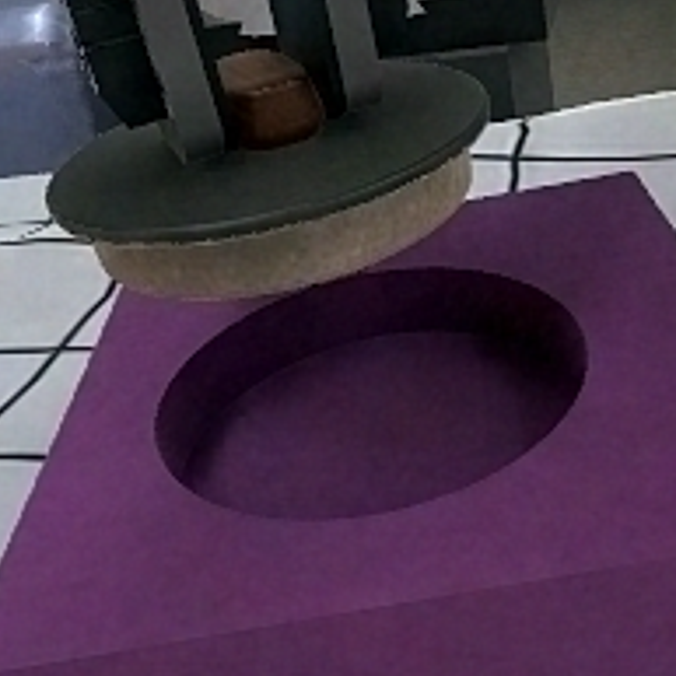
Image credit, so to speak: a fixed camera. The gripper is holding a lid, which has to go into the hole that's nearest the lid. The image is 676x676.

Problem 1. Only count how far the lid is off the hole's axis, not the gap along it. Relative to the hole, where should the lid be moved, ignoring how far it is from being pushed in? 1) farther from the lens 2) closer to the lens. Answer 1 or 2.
2

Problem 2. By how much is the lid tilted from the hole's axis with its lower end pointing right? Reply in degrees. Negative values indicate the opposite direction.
0
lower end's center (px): (288, 209)
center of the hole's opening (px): (369, 371)
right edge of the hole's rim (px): (576, 320)
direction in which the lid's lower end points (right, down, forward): [0.18, 0.88, 0.43]
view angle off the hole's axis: 58°
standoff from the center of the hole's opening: 22 mm
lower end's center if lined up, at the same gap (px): (337, 229)
